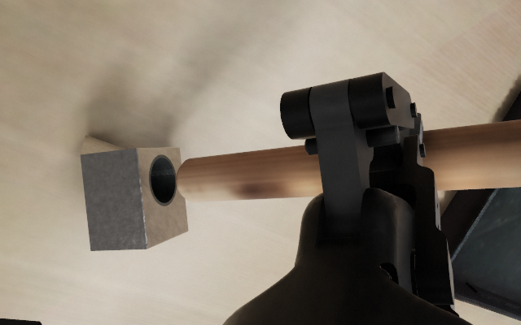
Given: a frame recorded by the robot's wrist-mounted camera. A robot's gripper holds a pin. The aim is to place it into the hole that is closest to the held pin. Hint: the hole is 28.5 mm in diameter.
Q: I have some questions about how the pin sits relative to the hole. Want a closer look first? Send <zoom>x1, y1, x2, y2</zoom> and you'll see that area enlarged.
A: <zoom>110, 40, 390, 320</zoom>
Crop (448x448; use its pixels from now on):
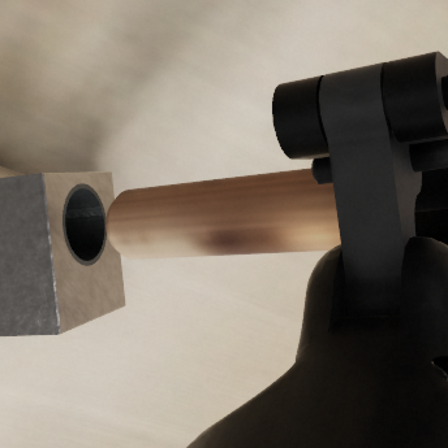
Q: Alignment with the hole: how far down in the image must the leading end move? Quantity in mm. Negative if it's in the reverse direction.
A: -1.6
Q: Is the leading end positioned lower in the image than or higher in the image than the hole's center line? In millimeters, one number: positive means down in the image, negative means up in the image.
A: 1.6
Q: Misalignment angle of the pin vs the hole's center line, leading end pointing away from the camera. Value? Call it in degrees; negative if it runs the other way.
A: 13
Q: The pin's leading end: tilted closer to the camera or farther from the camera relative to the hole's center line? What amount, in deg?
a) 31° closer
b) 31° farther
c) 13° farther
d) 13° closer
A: c
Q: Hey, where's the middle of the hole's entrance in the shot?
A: (86, 224)
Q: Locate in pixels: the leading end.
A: (125, 225)
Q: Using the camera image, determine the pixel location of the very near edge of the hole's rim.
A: (65, 226)
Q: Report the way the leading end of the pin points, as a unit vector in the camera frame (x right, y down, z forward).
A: [-0.86, 0.09, 0.51]
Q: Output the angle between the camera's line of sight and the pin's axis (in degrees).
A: 49°
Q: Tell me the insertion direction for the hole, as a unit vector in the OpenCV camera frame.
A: [-0.95, 0.09, 0.31]
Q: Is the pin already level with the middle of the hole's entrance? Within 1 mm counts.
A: No
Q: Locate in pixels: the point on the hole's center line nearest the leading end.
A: (125, 220)
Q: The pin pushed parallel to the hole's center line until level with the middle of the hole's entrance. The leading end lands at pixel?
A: (85, 228)
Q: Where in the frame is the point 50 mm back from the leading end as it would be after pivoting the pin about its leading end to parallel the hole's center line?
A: (249, 214)
